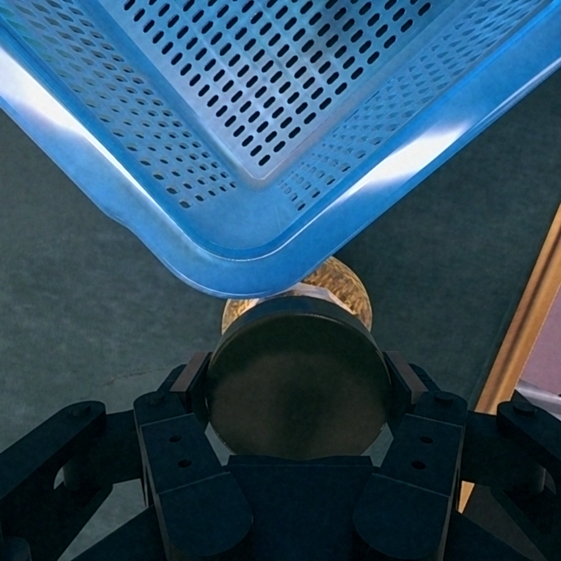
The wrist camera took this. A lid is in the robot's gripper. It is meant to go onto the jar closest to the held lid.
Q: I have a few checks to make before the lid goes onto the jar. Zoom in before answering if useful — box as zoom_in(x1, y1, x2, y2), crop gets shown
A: zoom_in(170, 210, 450, 490)
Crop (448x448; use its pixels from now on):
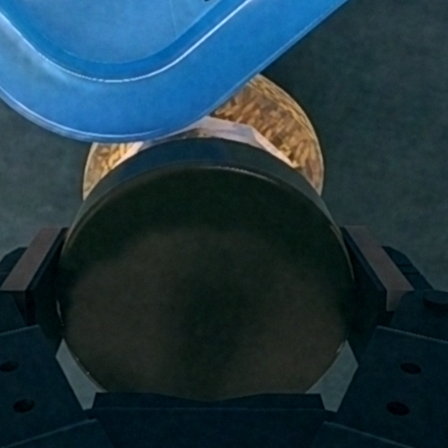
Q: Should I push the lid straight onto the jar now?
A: Not yet. Swing the lid's back end 3° nearer to the camera, pivoting on its leading end. Then guide it straight on.
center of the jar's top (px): [203, 233]
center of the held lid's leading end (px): [202, 263]
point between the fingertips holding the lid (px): [202, 266]
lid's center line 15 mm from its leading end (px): [203, 298]
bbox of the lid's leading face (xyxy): [68, 135, 337, 375]
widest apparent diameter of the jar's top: 216 px
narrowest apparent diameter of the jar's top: 200 px
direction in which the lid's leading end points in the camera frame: [0.03, -0.28, 0.96]
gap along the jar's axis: 16.0 mm
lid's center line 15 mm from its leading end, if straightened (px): [203, 295]
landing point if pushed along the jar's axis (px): [202, 235]
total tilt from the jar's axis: 3°
